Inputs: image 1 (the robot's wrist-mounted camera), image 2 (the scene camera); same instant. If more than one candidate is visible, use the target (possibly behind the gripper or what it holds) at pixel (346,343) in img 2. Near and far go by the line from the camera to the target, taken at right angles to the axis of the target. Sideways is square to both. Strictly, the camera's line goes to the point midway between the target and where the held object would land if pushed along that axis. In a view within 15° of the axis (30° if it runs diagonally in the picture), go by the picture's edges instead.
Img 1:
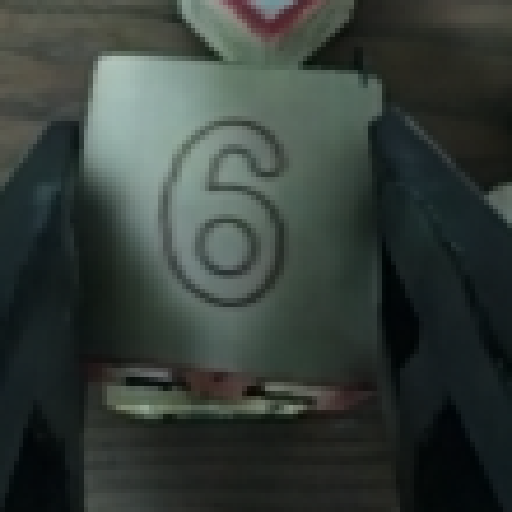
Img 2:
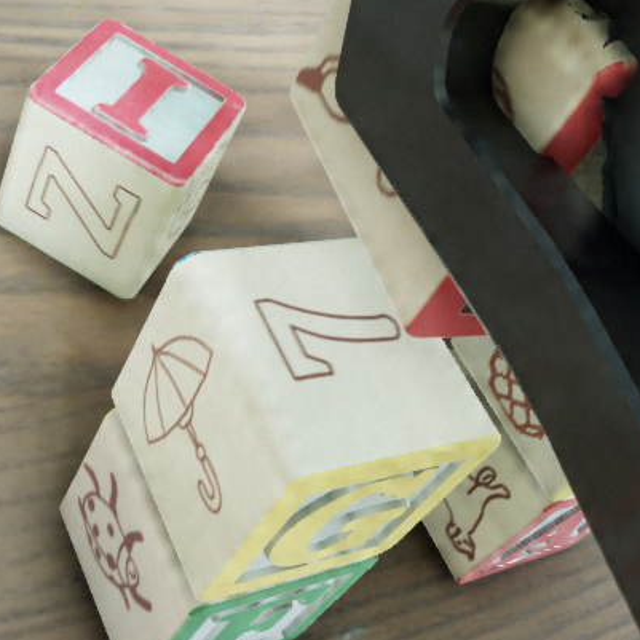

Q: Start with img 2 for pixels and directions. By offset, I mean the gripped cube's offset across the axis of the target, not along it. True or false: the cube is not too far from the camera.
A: False
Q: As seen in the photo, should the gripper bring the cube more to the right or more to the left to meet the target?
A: It should bring it more to the left.
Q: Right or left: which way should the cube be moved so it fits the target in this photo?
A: left
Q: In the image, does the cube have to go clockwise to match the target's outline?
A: No.
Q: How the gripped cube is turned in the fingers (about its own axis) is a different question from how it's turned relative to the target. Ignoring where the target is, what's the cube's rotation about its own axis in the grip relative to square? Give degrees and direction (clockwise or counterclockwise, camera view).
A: 8° clockwise
